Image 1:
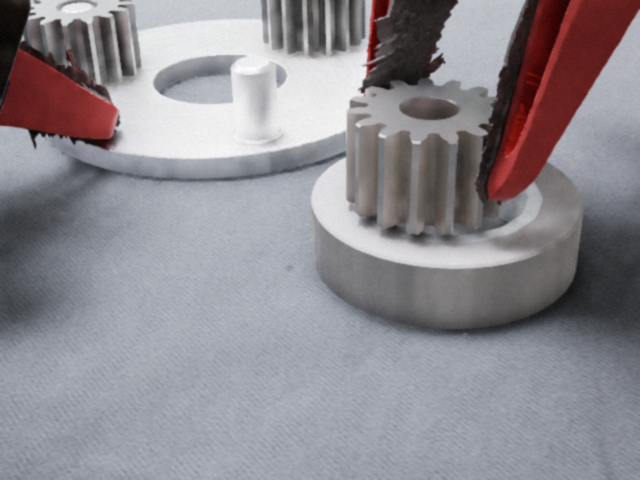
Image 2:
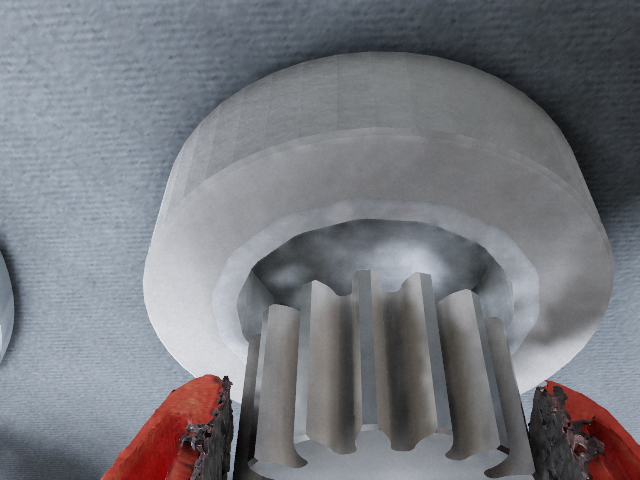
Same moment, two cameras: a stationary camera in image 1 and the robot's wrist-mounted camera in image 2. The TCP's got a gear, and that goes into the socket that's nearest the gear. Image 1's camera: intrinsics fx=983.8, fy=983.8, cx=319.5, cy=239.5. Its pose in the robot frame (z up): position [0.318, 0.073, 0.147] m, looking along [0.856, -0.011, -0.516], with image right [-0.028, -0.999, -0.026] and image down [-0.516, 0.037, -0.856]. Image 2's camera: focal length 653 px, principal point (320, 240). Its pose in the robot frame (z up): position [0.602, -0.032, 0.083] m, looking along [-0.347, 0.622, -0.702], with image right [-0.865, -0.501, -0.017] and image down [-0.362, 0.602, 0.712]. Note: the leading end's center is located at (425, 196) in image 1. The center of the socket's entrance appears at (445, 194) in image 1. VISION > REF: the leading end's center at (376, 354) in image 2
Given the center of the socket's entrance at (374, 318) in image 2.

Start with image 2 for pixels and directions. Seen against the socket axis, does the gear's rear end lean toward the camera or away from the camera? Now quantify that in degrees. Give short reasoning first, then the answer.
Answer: If it were straight, the gear would be seen about 55° from end-on
It's seen about 54° from end-on
Its rear end leans 55 - 54 = 1° toward the camera, so its leading end points away from the camera
So: Toward, 1°
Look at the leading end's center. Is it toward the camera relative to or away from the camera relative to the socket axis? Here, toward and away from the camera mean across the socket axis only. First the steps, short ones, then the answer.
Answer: Image 2: leading end at (376, 354), socket at (374, 318)
Image 1: leading end at (425, 196), socket at (445, 194)
Let g be the gap along the axis, d the offset away from image 2's camera, and s the offset to the right in image 2
s ≈ 0.0 mm
In image 2 it looks 6.0 mm out along the axis: 0.79 g + 0.61 d = 6.0
In image 1 it looks -1.0 mm out along the axis: 0.88 g - 0.33 d - 0.34 s = -1.0
Solving: g = 1.7 mm, d = 7.6 mm
So: Away
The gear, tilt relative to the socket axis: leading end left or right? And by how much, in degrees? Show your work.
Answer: Leading end at (376, 354)
20 mm back along its center line: (382, 468)
If it were straight, that would be at (382, 469)
The difference has a component of 0.3 px left
At about 6.93 px/mm, that's 0.3 / 6.93 = 0.0 mm
Its rear end leans asin(0.0 / 20) = 0° that way
So: 0°
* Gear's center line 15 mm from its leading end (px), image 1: (427, 145)
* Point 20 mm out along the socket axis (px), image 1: (448, 126)
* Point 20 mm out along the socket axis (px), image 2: (380, 432)
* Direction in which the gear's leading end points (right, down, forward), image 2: [0.02, -0.70, 0.72]
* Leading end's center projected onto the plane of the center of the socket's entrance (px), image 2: (375, 345)
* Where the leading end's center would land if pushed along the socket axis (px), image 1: (425, 202)
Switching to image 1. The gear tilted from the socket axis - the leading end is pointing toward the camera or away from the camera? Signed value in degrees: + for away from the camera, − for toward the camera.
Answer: -1
